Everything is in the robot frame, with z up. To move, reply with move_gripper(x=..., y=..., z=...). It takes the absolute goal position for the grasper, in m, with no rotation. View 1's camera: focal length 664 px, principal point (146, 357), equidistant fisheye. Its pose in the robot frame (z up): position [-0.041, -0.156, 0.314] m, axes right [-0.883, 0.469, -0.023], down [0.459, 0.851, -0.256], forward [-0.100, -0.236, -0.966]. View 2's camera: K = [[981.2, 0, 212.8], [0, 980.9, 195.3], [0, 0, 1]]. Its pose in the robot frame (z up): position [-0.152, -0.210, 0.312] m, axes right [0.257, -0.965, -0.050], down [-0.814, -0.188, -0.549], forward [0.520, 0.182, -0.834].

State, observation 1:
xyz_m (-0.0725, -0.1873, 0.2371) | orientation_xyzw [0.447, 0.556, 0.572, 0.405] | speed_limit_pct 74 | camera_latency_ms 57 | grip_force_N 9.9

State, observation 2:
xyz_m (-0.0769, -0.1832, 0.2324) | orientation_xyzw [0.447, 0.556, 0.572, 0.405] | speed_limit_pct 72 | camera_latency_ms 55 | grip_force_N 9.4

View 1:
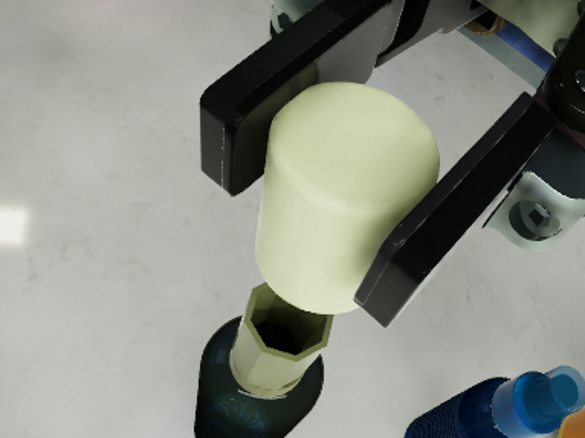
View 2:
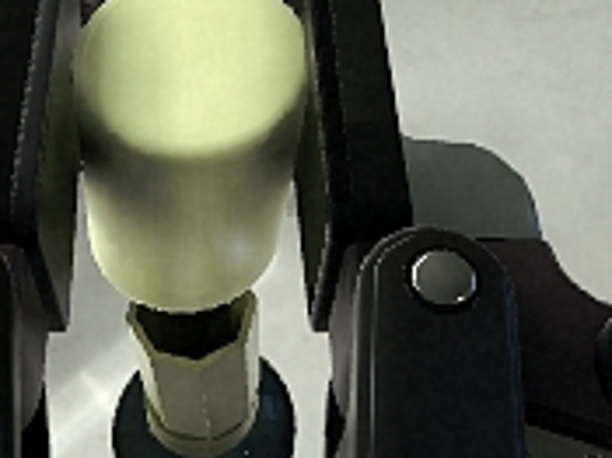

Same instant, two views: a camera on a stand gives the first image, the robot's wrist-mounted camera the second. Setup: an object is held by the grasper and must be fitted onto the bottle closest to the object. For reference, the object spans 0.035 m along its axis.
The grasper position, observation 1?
(-0.0725, -0.1873, 0.2371)
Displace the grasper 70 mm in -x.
move_gripper(x=-0.1469, y=-0.1832, z=0.2324)
